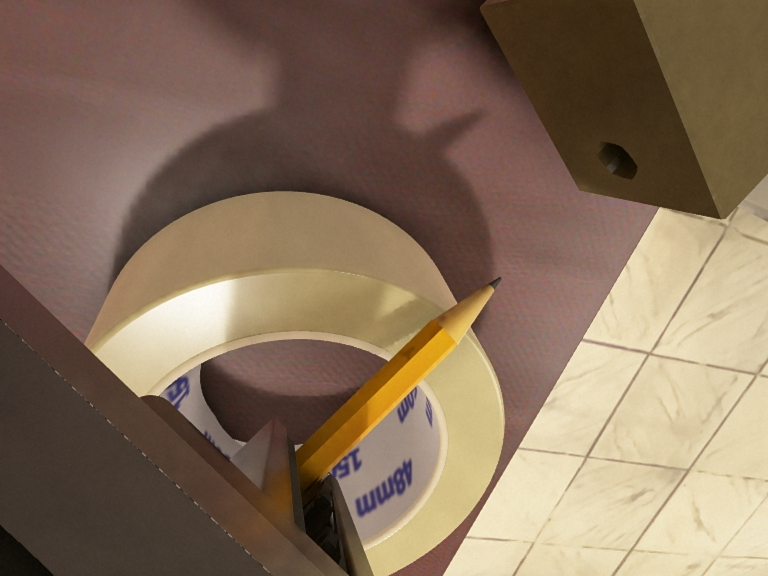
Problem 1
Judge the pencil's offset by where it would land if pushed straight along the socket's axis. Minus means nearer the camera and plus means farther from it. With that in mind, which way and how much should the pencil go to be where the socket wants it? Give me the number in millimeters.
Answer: -4.1 mm

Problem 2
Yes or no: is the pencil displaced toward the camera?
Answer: No
